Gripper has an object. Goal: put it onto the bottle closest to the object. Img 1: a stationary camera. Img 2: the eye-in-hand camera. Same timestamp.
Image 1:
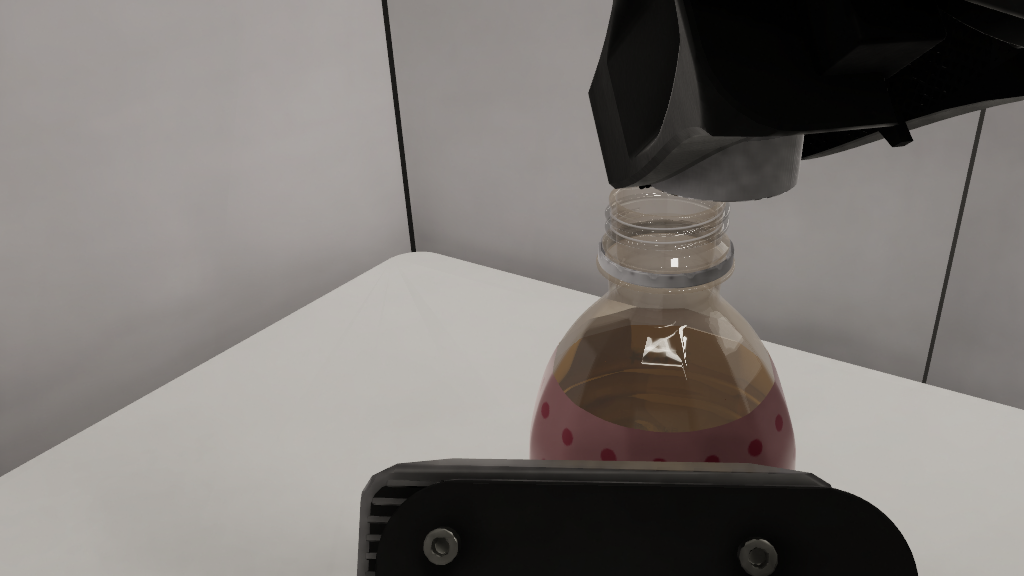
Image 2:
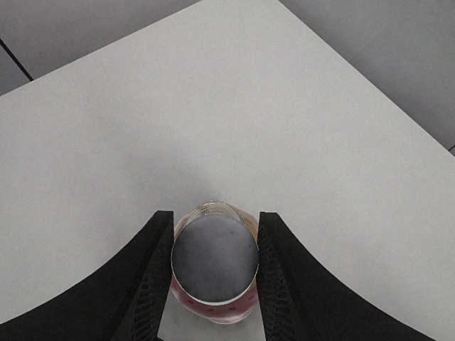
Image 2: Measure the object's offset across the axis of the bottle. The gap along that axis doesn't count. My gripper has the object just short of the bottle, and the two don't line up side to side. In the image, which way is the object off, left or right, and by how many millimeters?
Right, 1.7 mm
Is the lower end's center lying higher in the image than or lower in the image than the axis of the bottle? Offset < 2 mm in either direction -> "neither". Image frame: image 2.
Lower
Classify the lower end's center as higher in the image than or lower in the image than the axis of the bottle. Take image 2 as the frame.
Lower
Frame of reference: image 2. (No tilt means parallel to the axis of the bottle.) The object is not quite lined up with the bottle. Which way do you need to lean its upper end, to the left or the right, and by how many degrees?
To the left, 1.5°
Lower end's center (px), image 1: x=717, y=174
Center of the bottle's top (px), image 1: x=666, y=194
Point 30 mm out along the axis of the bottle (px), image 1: x=671, y=53
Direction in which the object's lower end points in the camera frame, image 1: [0.03, 0.89, 0.45]
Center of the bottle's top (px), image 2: x=213, y=227
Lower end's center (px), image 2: x=216, y=261
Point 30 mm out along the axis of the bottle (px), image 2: x=208, y=202
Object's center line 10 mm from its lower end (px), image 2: x=215, y=256
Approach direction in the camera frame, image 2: [0.02, 0.43, 0.90]
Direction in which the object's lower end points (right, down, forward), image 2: [-0.01, 0.44, 0.90]
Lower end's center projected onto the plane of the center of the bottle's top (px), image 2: x=217, y=266
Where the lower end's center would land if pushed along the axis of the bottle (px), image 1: x=714, y=219
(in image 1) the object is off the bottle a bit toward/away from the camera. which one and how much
toward, 12.7 mm
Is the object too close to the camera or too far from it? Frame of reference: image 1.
Too close
